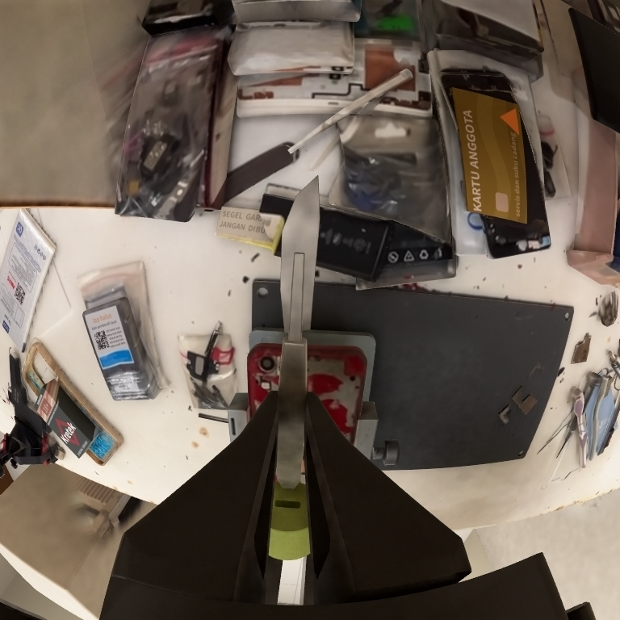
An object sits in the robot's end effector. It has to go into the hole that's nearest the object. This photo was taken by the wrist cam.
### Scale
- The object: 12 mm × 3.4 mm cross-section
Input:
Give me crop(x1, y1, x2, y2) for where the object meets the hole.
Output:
crop(240, 390, 370, 520)
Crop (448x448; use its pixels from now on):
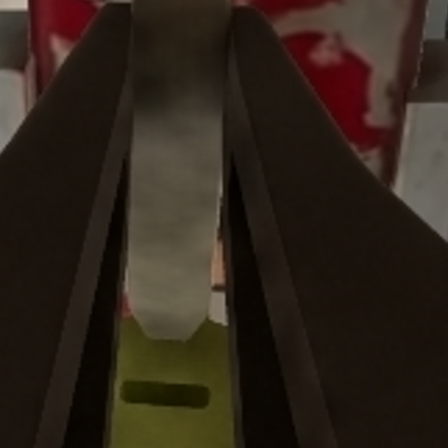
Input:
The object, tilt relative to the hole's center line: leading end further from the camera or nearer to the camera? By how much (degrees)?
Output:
Further, 18°
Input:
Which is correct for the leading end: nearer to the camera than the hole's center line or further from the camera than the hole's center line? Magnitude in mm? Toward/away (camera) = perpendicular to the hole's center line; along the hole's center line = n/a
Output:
Further, 9.5 mm
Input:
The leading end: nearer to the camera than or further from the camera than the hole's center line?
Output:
Further
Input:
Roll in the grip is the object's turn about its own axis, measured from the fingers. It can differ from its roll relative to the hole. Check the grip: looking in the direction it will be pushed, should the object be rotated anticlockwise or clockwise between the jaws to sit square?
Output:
It should be rotated anticlockwise between the jaws.
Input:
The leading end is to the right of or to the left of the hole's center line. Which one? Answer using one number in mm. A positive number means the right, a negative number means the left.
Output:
0.3
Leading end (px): (168, 332)
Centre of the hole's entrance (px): (165, 394)
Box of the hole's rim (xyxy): [119, 380, 210, 408]
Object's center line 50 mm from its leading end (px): (173, 159)
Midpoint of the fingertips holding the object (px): (180, 48)
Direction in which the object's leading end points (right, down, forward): [-0.07, 0.84, 0.54]
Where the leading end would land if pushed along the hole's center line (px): (167, 349)
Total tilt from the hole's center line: 18°
